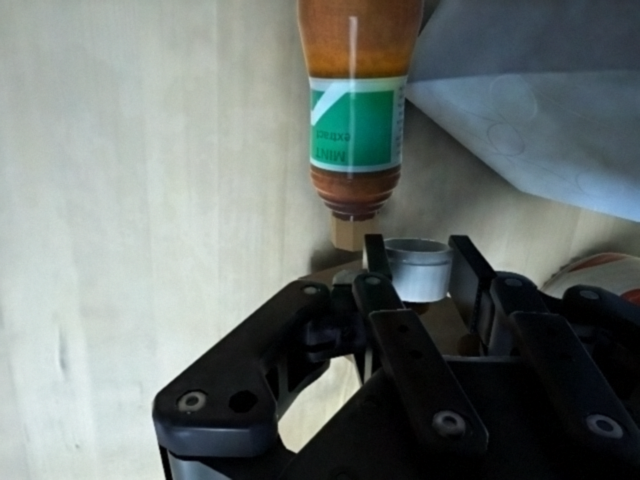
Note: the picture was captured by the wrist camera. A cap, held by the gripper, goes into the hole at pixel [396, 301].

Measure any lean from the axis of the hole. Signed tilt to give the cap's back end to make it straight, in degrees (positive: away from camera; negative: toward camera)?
-8.0°
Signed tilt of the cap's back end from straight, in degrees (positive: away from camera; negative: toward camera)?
+8.0°
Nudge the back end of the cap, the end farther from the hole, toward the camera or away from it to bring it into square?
Toward the camera
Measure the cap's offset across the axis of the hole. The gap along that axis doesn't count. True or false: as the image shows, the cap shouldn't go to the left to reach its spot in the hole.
False
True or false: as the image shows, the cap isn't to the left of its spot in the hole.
True
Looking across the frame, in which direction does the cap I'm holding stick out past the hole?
To the right.
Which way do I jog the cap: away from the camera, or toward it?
away
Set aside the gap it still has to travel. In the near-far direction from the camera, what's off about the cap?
It's too near the camera.
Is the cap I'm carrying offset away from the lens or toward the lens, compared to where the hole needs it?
It's offset toward the lens.
